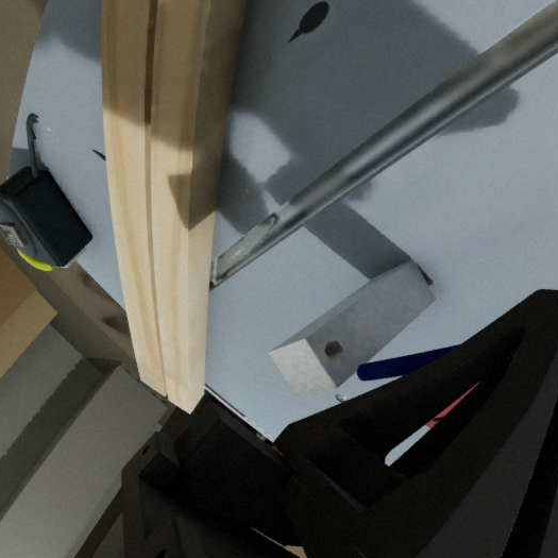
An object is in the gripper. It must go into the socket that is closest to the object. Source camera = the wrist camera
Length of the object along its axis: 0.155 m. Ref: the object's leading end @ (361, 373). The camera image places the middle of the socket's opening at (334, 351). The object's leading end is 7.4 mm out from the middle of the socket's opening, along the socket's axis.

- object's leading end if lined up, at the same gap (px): (346, 346)

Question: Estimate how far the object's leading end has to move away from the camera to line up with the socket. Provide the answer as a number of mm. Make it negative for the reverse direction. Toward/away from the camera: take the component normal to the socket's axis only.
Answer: -2.6
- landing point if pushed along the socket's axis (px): (348, 376)

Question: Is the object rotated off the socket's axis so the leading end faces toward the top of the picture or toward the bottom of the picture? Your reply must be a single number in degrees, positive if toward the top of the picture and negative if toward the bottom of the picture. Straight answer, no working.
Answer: 4

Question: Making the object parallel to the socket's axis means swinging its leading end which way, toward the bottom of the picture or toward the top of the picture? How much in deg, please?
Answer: 4° down
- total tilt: 4°
